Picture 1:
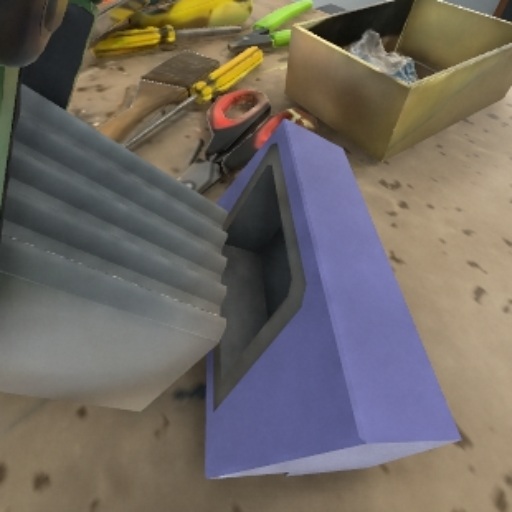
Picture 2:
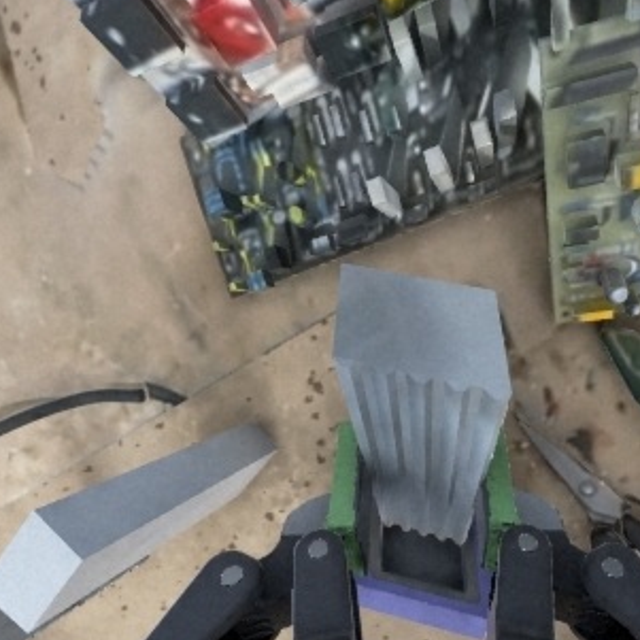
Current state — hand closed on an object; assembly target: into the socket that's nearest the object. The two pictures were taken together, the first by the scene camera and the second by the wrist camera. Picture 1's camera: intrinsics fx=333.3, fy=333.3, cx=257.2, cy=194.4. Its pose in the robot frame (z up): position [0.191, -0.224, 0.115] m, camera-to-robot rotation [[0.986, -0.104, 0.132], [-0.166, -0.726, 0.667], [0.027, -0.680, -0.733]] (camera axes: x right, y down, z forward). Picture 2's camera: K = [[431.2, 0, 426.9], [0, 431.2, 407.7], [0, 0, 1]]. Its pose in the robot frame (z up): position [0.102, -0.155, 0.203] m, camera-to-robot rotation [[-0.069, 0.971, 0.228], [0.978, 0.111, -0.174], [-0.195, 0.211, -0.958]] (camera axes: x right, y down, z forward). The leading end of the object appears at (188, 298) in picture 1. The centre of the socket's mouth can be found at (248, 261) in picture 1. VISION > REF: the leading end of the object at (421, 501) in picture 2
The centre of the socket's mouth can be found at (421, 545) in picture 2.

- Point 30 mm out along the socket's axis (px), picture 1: (119, 227)
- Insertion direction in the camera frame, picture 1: [0.83, 0.31, 0.45]
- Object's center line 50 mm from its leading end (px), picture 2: (420, 450)
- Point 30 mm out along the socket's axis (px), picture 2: (421, 505)
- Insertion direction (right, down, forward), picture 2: [-0.02, 0.71, 0.71]
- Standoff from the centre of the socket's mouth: 0.0081 m
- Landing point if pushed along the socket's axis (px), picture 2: (421, 511)
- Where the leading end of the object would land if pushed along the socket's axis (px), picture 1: (217, 304)
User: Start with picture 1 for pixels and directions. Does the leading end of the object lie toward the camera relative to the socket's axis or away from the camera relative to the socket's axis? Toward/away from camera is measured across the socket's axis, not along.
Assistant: Away
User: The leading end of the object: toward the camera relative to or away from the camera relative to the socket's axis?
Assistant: Away
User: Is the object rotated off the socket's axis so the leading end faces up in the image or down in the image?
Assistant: Down
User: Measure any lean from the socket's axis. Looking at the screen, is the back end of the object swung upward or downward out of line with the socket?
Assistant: upward
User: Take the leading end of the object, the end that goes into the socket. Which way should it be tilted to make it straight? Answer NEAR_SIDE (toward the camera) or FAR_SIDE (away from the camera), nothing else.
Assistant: NEAR_SIDE
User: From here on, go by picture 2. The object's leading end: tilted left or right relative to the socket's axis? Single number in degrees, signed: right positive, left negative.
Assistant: 1
